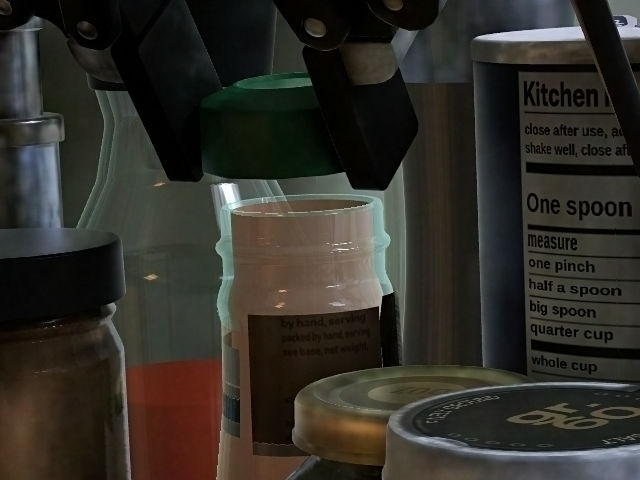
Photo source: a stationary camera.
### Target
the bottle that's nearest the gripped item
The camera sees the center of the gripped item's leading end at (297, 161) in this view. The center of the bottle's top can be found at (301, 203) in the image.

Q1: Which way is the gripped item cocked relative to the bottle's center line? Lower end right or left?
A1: Right

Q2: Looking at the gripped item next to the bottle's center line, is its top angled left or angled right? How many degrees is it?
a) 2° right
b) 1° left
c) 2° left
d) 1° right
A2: c

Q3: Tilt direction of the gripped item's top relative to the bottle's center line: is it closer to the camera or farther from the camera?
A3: Closer

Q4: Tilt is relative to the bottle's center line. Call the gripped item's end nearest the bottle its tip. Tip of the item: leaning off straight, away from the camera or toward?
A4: Away
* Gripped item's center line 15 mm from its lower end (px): (291, 91)
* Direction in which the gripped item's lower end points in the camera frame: [0.08, 0.98, 0.21]
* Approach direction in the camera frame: [0.04, 0.99, 0.13]

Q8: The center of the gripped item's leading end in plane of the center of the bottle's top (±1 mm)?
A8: No
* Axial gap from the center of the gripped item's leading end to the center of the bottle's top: 9 mm
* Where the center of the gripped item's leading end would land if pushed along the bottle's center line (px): (298, 204)
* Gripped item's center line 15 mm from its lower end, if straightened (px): (294, 91)
